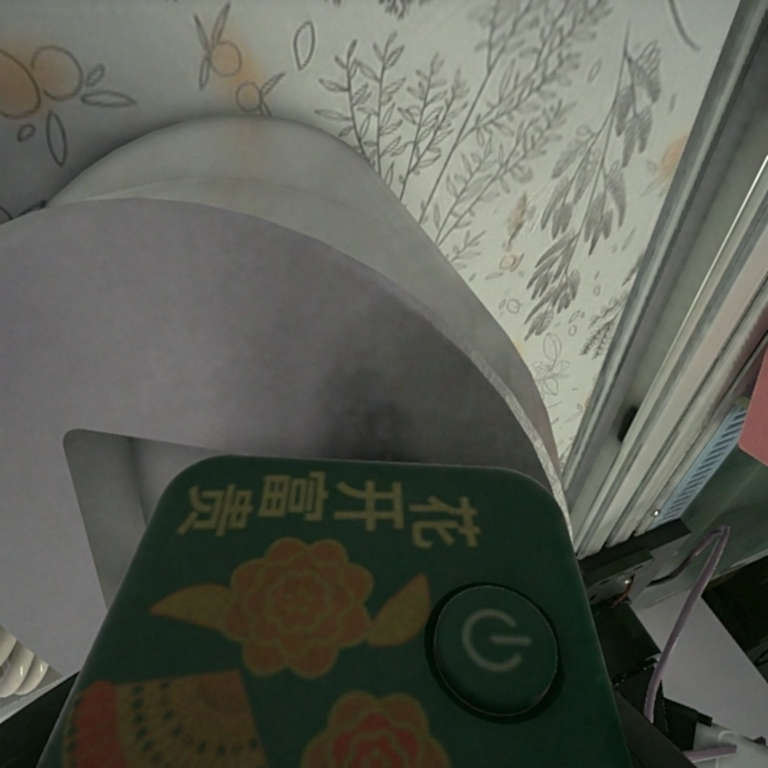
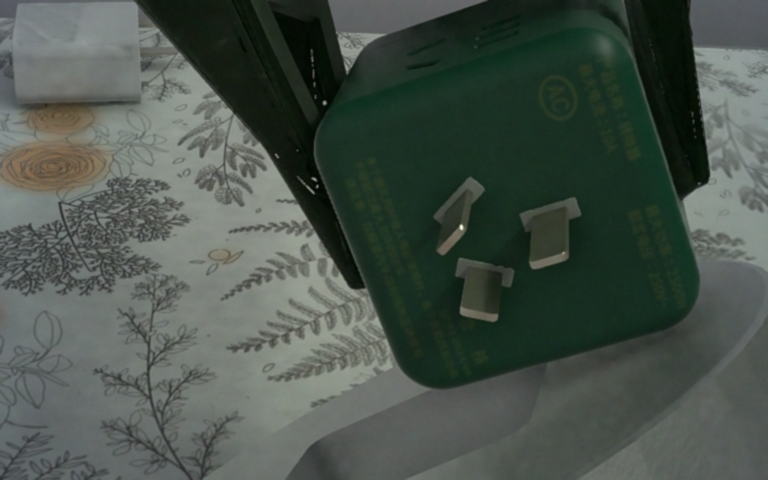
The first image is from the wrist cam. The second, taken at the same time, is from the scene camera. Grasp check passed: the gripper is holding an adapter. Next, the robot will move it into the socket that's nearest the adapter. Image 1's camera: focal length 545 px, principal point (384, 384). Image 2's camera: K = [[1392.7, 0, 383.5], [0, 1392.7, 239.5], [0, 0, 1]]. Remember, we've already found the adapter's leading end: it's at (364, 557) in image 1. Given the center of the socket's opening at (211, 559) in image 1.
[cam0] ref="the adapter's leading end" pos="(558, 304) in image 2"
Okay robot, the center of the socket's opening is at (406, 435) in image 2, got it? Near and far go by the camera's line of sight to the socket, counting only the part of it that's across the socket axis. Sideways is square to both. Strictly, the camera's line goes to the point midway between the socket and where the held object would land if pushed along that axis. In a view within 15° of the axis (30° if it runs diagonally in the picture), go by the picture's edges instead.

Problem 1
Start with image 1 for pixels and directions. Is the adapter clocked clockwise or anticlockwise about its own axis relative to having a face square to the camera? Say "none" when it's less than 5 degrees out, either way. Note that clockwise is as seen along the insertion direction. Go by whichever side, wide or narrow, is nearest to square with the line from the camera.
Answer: none
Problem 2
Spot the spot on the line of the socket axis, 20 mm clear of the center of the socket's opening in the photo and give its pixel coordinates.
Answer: (162, 638)
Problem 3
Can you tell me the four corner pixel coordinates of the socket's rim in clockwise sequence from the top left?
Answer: (57, 424), (346, 469), (341, 672), (110, 626)
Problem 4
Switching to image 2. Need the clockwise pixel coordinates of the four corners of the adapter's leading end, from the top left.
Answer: (452, 283), (670, 220), (691, 330), (430, 401)
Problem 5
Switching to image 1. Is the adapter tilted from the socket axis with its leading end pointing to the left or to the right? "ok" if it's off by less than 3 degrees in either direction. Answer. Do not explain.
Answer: Left
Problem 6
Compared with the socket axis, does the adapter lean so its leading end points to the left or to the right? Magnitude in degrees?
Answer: 12 degrees left
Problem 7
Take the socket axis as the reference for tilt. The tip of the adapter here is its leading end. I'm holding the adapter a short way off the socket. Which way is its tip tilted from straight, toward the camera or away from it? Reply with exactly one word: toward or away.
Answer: toward
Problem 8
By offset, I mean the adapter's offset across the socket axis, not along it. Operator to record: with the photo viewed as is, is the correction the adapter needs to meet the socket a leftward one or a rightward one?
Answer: Leftward
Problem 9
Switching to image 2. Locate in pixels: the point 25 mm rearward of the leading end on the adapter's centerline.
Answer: (518, 191)
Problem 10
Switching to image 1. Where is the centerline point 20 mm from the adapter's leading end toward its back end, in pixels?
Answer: (355, 672)
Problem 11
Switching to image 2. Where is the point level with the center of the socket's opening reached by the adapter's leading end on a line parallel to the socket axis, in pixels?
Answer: (576, 341)
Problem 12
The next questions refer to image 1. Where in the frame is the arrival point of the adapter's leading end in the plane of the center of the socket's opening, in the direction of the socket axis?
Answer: (373, 527)
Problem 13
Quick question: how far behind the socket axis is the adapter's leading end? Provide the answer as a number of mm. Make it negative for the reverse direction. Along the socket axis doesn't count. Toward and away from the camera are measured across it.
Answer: -28
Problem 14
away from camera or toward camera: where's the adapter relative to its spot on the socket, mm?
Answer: toward camera, 28 mm
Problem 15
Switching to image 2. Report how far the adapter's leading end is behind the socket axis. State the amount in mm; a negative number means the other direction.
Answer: 8
